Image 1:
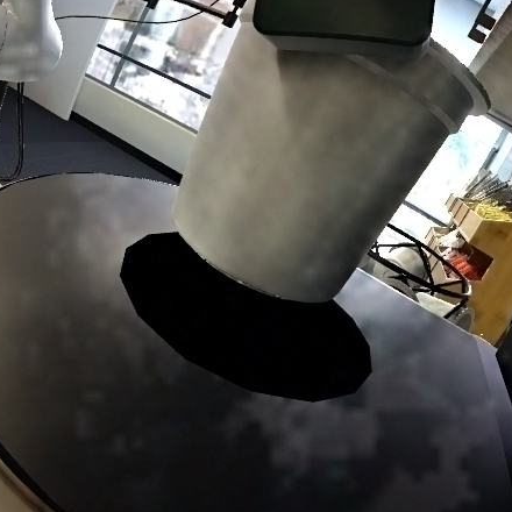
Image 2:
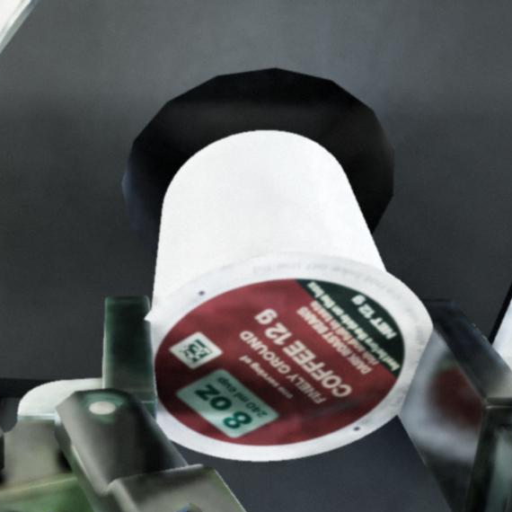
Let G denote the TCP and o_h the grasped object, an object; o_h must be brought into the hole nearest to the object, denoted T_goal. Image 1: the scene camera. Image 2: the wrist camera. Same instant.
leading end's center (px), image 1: (253, 254)
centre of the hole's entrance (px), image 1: (252, 302)
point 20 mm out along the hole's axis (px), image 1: (295, 217)
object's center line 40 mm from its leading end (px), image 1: (352, 67)
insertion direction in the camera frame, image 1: [-0.47, 0.84, 0.29]
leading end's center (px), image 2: (253, 202)
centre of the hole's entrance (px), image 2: (256, 188)
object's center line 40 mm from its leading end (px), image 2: (274, 348)
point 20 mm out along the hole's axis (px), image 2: (263, 251)
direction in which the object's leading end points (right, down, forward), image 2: [0.02, -0.72, 0.69]
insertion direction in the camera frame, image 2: [0.05, -0.72, 0.69]
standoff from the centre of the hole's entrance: 9.8 mm
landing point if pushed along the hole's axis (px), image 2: (250, 172)
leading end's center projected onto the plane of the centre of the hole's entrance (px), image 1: (233, 294)
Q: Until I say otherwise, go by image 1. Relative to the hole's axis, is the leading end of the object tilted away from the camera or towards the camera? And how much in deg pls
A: towards, 1°
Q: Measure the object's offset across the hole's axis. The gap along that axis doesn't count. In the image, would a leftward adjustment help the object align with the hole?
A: No
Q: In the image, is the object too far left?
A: Yes
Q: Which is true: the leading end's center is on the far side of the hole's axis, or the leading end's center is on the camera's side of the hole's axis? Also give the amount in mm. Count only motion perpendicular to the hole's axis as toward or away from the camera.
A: camera's side, 0.8 mm
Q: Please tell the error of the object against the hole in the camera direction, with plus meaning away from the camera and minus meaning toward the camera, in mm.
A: -0.8 mm
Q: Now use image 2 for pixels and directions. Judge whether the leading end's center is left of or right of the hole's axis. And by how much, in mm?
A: left, 0.9 mm
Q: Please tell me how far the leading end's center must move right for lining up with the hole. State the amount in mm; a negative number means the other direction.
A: 0.9
